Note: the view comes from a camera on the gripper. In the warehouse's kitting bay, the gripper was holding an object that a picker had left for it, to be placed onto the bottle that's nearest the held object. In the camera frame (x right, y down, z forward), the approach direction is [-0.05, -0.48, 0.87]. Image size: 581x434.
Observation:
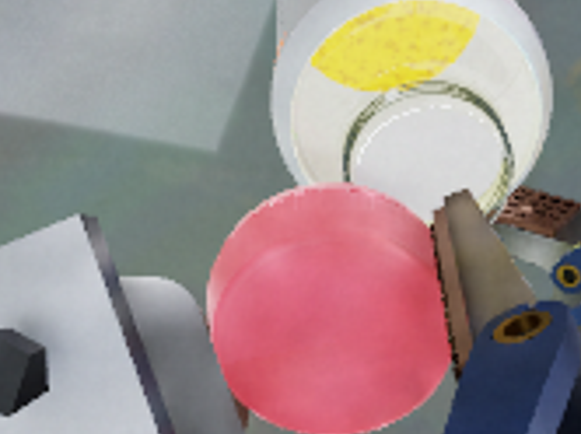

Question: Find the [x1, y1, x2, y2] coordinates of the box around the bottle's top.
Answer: [350, 103, 512, 252]
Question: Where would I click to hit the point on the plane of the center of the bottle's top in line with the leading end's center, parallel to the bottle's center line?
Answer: x=327, y=212
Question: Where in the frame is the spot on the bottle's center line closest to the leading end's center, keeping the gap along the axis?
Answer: x=448, y=246
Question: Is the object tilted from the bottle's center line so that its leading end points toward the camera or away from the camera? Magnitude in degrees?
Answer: 0°
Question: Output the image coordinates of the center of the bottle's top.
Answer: x=431, y=180
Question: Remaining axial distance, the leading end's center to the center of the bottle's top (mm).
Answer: 25.8 mm
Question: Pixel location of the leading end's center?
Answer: x=331, y=282
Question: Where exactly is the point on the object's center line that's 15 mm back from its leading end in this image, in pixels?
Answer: x=334, y=332
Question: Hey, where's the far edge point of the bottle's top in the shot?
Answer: x=440, y=251
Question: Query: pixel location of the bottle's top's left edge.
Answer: x=349, y=192
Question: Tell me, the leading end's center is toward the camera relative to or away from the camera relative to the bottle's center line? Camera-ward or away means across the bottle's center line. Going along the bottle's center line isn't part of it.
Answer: away
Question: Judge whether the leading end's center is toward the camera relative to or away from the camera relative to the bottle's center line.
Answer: away
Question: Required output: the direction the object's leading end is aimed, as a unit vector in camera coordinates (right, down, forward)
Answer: [-0.05, -0.49, 0.87]
